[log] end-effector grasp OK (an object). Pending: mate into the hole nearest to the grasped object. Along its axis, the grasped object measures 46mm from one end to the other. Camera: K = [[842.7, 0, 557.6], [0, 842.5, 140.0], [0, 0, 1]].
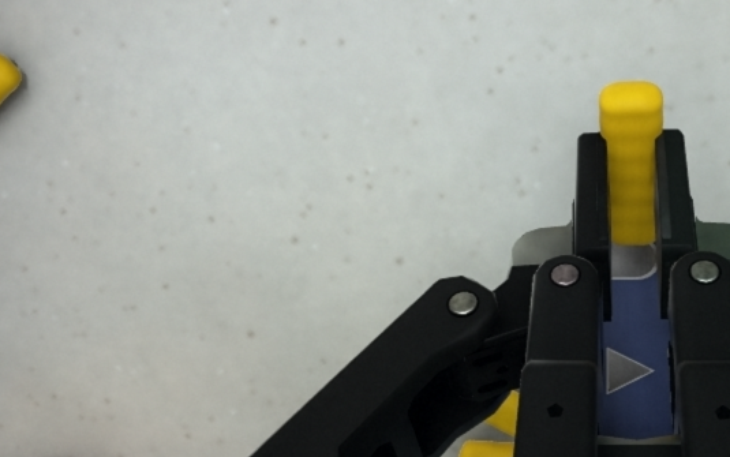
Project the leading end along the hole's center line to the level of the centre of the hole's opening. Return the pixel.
(632, 264)
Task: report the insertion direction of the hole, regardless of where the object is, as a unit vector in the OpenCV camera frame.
[0.05, 0.76, 0.65]
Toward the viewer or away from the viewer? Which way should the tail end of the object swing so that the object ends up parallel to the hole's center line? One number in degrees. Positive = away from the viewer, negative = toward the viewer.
0
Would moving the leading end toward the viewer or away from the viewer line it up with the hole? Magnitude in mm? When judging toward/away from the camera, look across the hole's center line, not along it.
away, 2 mm
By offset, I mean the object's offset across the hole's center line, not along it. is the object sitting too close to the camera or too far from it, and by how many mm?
too close to the camera, 2 mm
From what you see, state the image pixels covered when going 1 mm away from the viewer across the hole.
3.0
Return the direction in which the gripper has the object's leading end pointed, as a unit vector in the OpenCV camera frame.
[0.07, 0.76, 0.65]
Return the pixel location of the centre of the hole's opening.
(621, 257)
